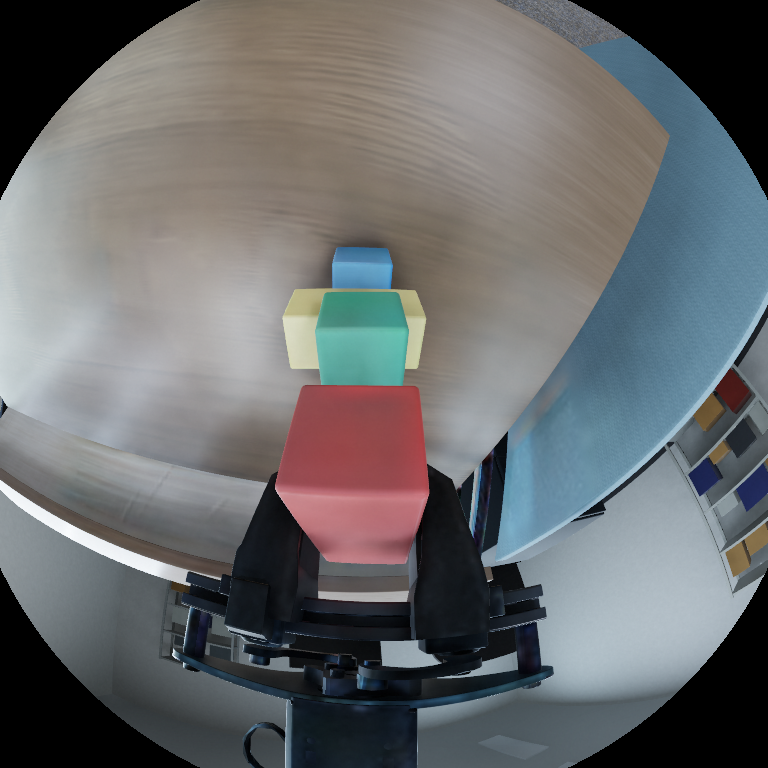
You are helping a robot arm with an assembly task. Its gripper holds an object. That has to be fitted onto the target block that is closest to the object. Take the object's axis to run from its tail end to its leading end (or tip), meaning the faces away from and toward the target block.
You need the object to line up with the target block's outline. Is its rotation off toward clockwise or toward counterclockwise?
It's off toward counterclockwise.

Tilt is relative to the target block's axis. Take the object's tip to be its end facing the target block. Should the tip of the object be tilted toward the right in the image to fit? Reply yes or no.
no

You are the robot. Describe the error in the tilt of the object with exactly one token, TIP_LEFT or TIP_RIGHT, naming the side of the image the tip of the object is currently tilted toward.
TIP_RIGHT
